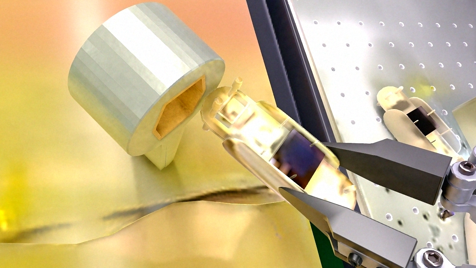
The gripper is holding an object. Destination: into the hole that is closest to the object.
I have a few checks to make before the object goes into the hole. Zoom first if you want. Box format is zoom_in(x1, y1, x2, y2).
zoom_in(100, 0, 350, 250)
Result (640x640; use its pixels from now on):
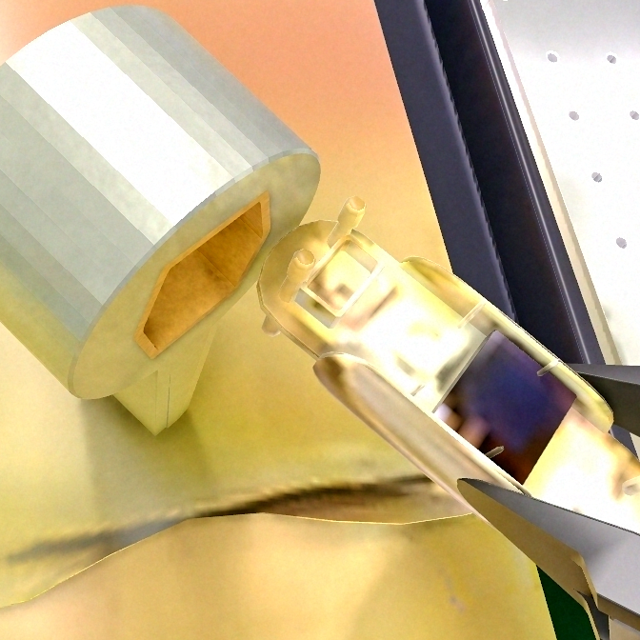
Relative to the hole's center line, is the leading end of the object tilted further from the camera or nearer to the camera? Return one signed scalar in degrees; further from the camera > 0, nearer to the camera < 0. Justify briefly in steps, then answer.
Leading end at (277, 242)
50 mm back along its center line: (473, 402)
If it were straight, that would be at (460, 419)
The difference has a component of 1.6 px further from the camera
At about 0.51 px/mm, that's 1.6 / 0.51 = 3.1 mm
Its tail end leans asin(3.1 / 50) = 4° that way, so its leading end points nearer to the camera
So: -4
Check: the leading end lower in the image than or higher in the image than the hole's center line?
higher
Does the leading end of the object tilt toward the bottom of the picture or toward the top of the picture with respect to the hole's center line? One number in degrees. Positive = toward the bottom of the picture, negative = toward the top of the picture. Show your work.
Leading end at (277, 242)
50 mm back along its center line: (473, 402)
If it were straight, that would be at (460, 419)
The difference has a component of 21.2 px toward the top of the picture
At about 5.13 px/mm, that's 21.2 / 5.13 = 4.1 mm
Its tail end leans asin(4.1 / 50) = 5° that way, so its leading end points toward the bottom of the picture
So: 5
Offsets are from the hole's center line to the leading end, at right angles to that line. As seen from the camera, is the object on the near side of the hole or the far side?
far
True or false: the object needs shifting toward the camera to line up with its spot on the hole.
True
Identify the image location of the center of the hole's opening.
(205, 281)
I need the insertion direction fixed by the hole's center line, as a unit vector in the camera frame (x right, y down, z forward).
[-0.72, -0.69, 0.09]
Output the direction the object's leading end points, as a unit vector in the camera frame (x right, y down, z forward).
[-0.77, -0.63, 0.02]
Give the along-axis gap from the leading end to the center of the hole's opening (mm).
1.1
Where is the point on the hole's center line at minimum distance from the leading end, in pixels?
(209, 285)
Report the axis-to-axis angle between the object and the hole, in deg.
6
